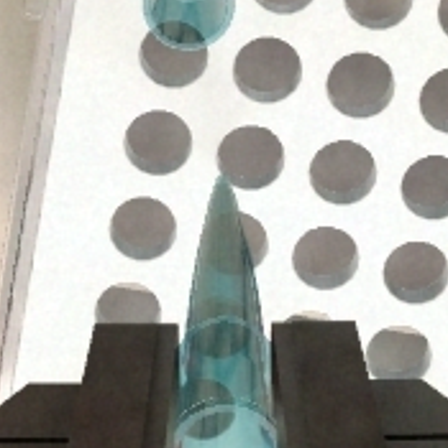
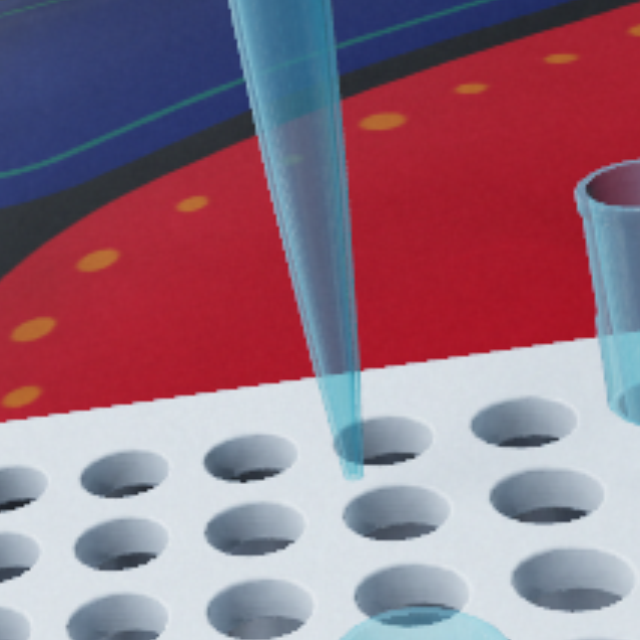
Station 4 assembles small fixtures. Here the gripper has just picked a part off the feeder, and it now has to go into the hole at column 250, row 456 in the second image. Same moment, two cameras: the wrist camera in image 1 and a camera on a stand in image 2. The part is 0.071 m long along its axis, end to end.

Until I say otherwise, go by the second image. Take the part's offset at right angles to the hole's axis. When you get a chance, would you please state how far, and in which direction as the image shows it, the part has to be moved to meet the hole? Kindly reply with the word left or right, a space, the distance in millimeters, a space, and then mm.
left 7.4 mm

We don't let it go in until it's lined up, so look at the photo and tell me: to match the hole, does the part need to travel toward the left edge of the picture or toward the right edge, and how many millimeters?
Toward the left edge, 7.4 mm

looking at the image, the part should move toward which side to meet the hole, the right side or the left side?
the left side

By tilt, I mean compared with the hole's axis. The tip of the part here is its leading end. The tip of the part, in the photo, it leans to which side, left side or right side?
left

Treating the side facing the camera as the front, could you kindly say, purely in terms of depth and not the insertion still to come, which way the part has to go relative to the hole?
Toward the back

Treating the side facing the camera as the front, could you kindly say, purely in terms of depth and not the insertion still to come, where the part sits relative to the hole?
In front of it

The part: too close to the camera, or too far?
Too close
